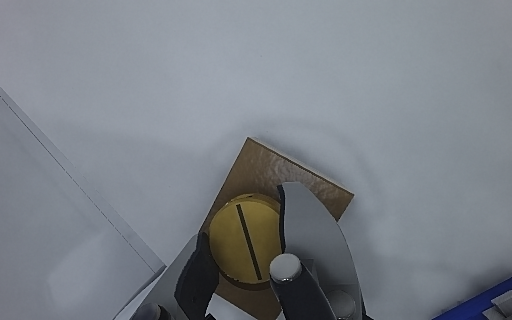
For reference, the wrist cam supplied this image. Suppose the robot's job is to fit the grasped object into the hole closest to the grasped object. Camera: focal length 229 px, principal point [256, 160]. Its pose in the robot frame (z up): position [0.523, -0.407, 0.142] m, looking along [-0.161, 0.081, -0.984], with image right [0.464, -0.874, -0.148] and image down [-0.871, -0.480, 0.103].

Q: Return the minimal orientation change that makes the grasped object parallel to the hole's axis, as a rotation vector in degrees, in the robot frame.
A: [1, -4, 0]
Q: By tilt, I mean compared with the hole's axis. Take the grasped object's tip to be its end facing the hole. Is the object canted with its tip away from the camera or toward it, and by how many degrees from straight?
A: Tip away from the camera, 4.0°
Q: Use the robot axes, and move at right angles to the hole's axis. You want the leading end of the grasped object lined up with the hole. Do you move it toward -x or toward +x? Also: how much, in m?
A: 0.0171 m -x
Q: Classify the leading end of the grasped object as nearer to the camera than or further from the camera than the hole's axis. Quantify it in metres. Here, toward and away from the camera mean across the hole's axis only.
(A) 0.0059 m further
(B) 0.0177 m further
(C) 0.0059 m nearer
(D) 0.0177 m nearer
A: D
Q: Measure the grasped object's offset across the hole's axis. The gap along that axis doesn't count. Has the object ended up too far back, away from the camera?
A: No
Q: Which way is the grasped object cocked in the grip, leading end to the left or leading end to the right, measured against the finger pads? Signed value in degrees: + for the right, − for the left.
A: 0.2
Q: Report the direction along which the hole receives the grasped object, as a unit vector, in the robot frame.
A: [0.00, 0.00, -1.00]
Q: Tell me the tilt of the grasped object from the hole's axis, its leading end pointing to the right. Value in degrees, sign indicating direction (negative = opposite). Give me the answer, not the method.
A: -0.1
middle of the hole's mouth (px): [250, 253]
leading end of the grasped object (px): [253, 230]
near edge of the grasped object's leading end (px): [266, 194]
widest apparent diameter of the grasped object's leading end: 77 px
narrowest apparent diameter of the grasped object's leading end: 73 px
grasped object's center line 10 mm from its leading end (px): [250, 237]
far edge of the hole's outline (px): [238, 287]
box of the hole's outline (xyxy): [212, 214, 291, 290]
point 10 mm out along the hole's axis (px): [247, 262]
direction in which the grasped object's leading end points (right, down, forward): [0.12, -0.04, 0.99]
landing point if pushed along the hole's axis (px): [256, 224]
